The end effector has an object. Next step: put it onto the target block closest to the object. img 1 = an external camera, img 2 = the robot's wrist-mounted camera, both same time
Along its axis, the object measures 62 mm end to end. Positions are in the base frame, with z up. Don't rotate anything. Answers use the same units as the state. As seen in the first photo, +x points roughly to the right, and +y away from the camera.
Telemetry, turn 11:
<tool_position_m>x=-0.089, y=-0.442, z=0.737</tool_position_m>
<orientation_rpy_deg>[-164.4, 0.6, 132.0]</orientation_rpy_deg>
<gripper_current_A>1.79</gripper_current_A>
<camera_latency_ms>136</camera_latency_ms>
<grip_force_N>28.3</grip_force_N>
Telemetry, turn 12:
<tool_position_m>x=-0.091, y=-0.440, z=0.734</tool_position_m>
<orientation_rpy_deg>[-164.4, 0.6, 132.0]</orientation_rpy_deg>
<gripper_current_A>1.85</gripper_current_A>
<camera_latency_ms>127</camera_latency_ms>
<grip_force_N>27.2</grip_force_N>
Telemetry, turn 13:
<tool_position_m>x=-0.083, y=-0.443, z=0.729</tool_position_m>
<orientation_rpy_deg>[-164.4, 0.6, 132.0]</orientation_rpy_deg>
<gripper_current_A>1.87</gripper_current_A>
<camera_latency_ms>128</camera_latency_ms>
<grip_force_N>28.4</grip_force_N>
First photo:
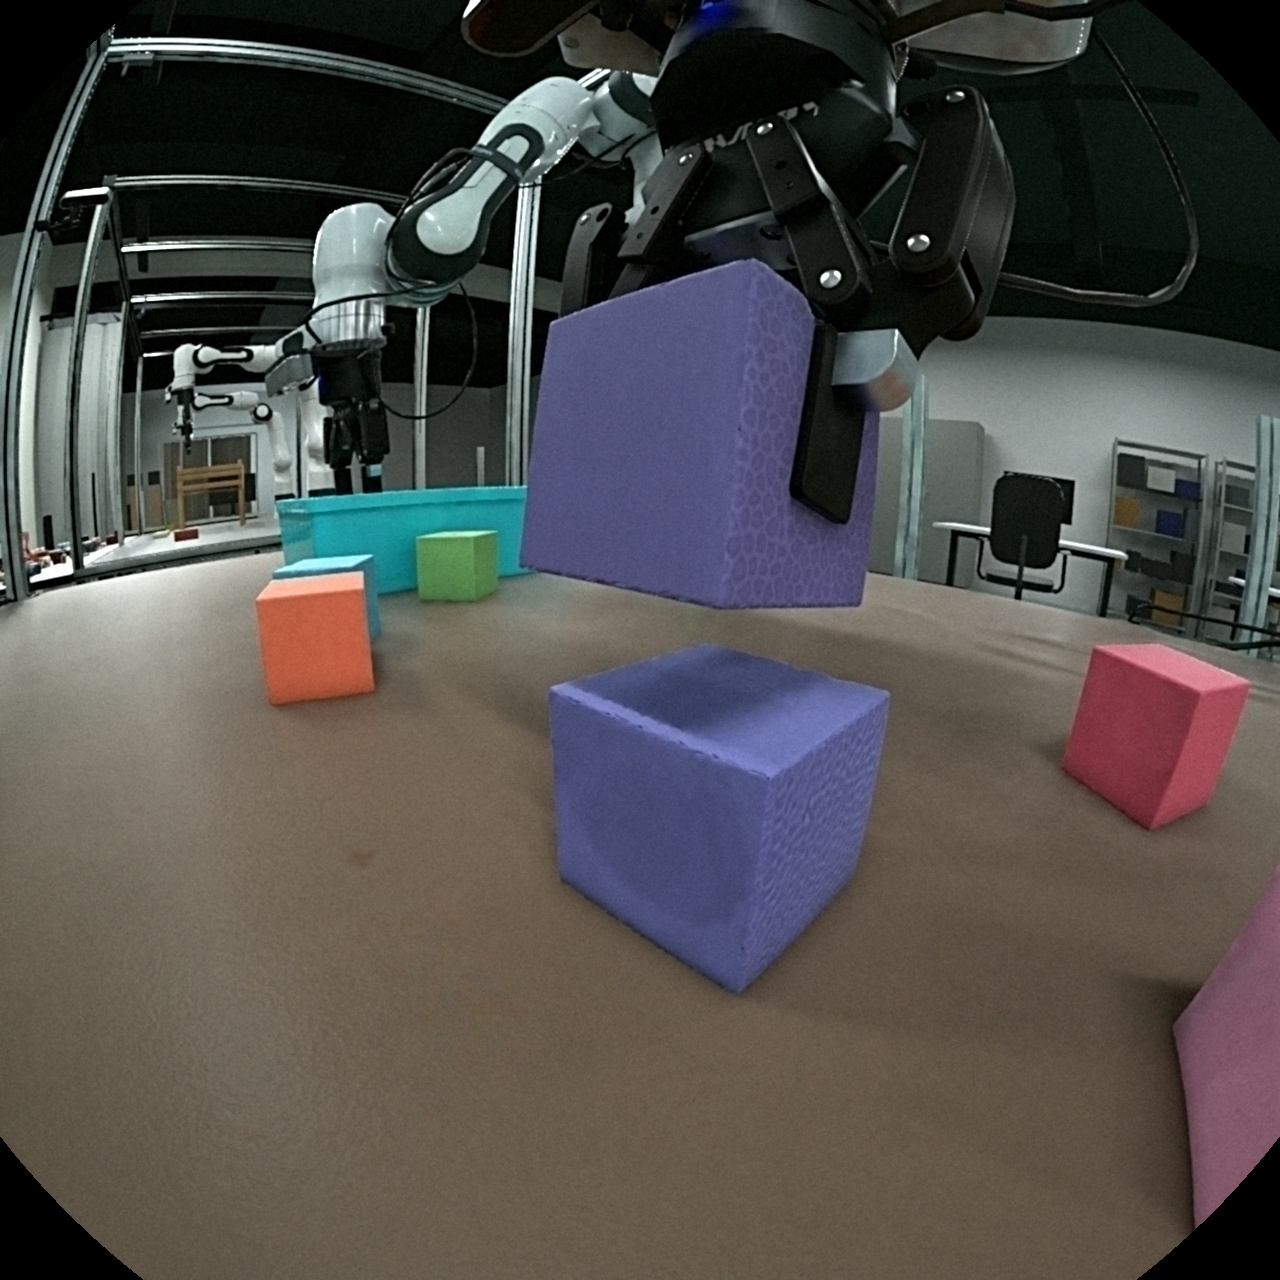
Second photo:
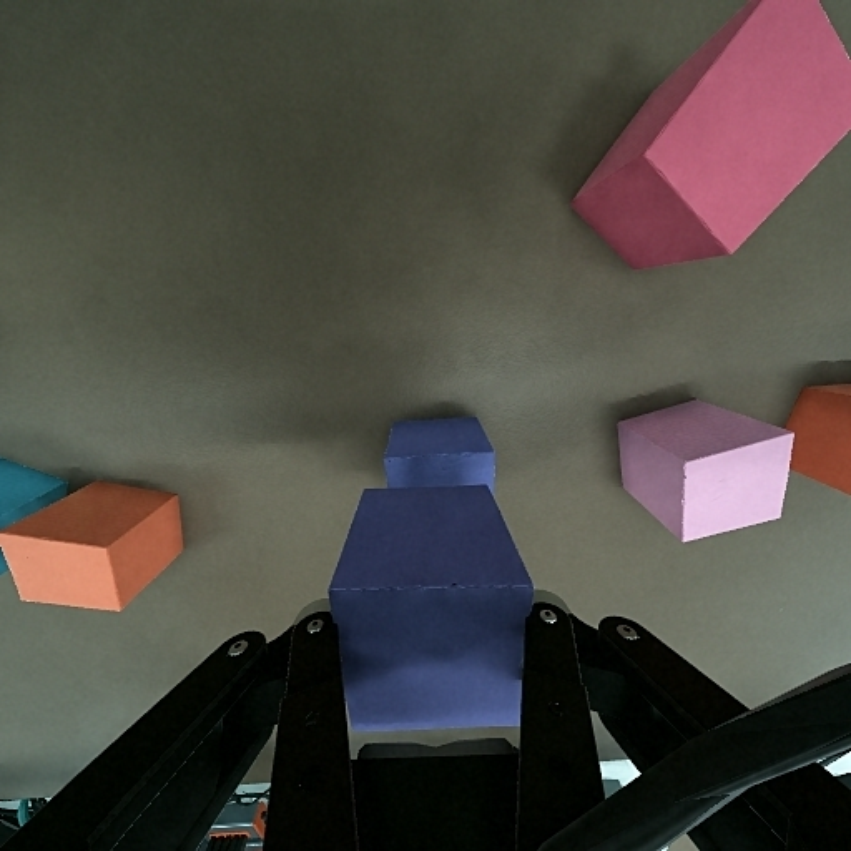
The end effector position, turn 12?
x=-0.091, y=-0.440, z=0.734

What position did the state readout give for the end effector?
x=-0.083, y=-0.443, z=0.729
